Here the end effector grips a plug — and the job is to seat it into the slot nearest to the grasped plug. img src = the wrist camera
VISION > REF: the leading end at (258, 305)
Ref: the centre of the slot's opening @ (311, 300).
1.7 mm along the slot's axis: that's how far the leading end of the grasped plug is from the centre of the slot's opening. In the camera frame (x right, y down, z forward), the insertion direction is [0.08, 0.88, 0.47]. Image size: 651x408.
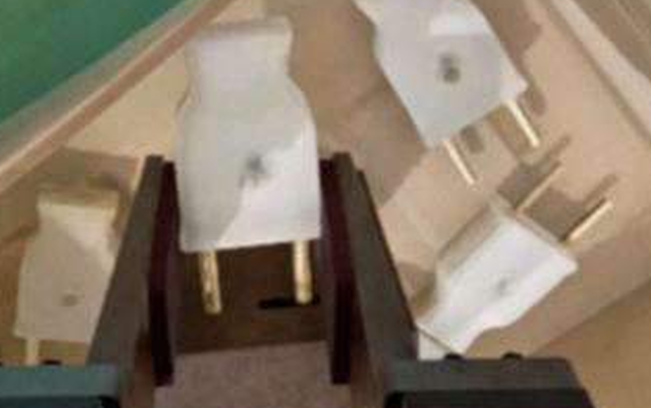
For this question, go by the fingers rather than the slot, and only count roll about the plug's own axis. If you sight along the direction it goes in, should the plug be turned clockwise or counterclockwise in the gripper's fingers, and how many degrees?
Clockwise, 3 degrees

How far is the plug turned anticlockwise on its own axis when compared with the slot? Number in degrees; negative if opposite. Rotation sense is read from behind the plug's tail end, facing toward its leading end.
1

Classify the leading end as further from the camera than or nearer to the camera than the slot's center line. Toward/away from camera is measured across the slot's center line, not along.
Nearer

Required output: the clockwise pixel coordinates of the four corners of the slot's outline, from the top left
(256, 300), (363, 290), (366, 299), (257, 310)

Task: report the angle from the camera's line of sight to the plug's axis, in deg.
57

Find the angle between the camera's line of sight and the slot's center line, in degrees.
56

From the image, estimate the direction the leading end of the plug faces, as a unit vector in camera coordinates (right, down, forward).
[0.09, 0.89, 0.45]

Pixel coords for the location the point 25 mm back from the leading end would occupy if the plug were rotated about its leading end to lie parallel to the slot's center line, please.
(248, 200)

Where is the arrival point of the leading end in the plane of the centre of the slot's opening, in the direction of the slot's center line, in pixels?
(259, 311)
